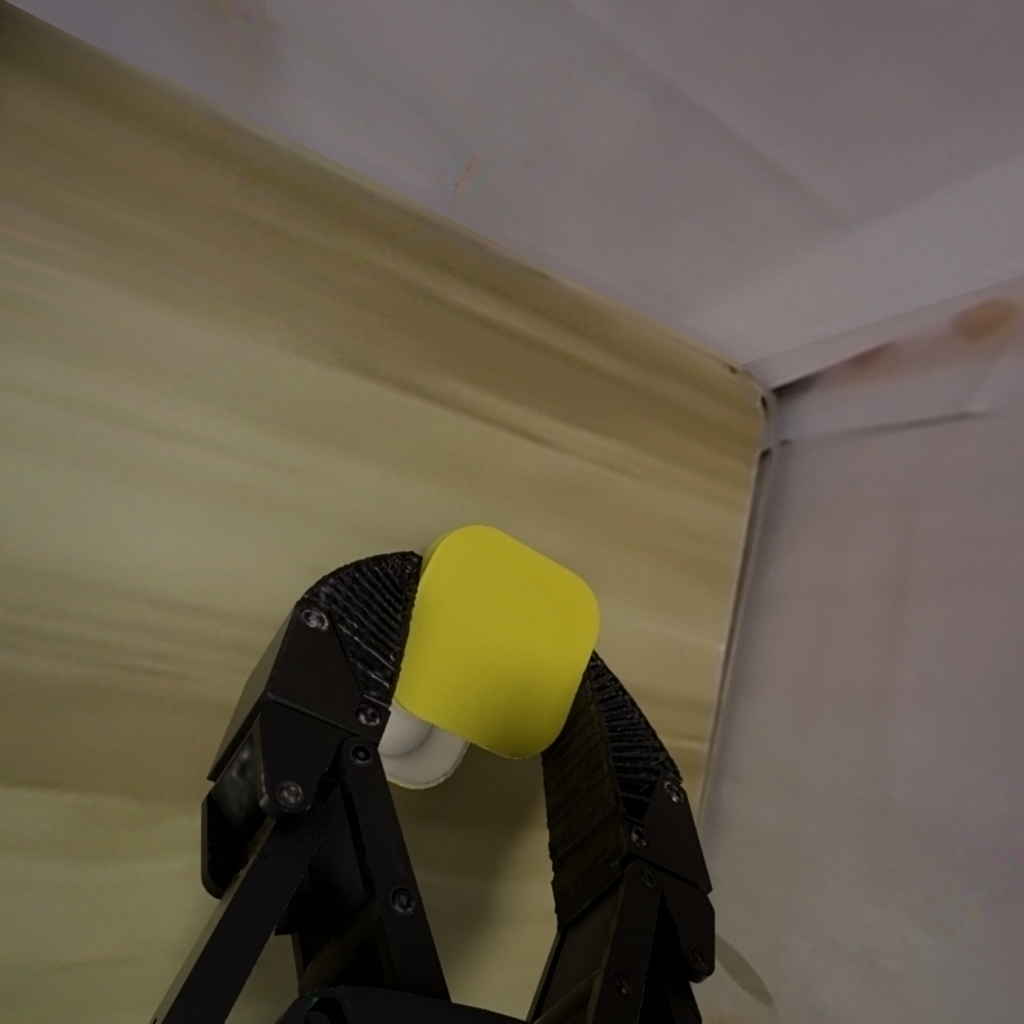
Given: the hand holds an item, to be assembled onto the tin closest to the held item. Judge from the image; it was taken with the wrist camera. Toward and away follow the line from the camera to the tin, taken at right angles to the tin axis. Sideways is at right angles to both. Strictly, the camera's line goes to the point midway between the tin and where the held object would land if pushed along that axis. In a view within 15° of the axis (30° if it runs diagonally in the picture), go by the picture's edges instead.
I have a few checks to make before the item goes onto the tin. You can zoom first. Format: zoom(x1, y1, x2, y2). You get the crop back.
zoom(160, 430, 660, 930)
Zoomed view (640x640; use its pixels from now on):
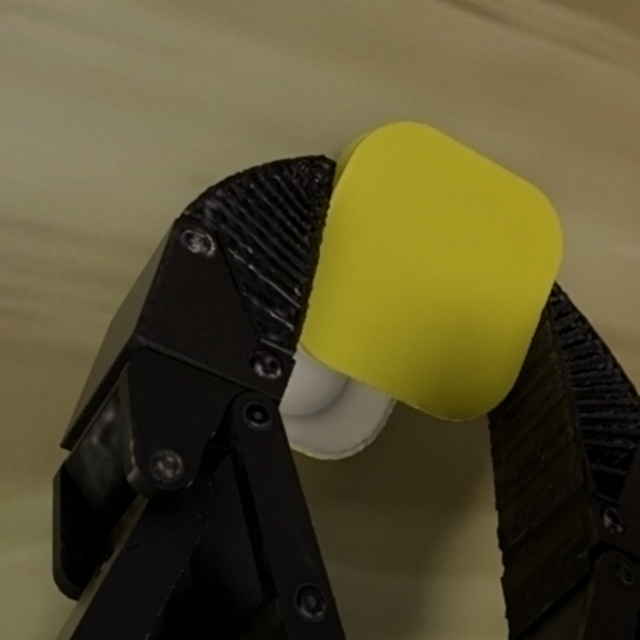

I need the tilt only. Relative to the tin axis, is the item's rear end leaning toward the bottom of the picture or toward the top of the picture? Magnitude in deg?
Up, 6°

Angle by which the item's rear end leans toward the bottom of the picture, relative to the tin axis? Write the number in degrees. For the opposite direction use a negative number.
-6

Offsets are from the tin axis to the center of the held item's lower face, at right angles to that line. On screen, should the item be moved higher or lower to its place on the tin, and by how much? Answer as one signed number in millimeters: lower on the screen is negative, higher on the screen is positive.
-22.1 mm

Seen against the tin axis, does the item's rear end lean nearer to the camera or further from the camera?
Nearer

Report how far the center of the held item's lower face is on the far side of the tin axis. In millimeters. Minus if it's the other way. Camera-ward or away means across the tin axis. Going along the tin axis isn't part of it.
+8.5

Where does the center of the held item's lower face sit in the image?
(418, 267)

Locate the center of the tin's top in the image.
(319, 328)

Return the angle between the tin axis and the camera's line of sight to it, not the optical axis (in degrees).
21°

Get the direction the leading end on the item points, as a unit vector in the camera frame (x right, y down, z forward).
[-0.39, 0.17, 0.90]

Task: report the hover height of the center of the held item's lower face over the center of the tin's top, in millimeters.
15.8 mm

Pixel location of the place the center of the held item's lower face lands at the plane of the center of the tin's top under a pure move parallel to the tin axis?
(392, 258)

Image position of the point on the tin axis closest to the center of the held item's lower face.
(340, 343)
